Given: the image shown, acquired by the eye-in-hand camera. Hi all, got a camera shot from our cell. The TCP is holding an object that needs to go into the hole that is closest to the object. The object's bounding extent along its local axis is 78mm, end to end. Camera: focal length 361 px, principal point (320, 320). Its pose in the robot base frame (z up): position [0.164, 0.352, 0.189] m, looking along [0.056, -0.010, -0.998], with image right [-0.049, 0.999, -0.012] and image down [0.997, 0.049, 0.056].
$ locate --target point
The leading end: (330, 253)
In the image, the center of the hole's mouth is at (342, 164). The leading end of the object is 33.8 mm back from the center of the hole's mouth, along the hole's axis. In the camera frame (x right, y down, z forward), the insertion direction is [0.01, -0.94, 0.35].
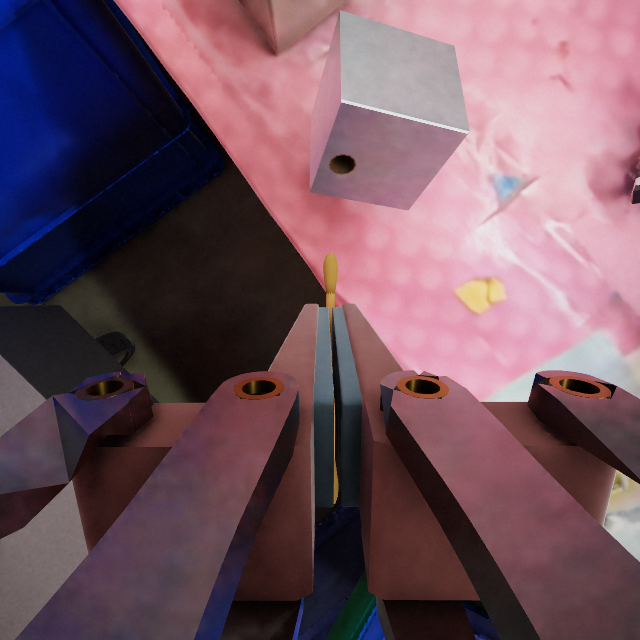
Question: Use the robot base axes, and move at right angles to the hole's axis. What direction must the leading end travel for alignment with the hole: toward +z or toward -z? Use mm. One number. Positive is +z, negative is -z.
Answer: 2.7

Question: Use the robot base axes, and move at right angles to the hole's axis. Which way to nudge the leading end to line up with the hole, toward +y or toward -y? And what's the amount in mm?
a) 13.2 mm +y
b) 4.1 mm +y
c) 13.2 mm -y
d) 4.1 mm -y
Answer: b

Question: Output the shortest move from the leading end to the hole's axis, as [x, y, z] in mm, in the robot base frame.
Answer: [-1.3, 4.1, 2.7]

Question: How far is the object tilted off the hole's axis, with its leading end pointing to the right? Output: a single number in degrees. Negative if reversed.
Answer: 0

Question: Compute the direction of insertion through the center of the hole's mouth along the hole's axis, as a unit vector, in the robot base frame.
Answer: [-0.92, -0.04, -0.40]

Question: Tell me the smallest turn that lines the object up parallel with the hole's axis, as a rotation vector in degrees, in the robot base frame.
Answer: [1, -14, 0]

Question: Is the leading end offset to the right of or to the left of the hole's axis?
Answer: left

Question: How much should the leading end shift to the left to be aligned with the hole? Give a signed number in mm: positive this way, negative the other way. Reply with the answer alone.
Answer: -4.2

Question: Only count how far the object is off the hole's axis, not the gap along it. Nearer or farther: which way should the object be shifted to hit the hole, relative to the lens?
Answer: Nearer

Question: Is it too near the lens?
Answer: No

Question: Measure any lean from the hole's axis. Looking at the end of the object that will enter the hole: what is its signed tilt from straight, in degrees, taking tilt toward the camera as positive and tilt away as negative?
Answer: 14°

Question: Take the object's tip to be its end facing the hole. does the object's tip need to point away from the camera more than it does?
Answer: yes
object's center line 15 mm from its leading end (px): (330, 299)
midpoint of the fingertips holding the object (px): (330, 339)
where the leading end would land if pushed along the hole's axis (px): (330, 170)
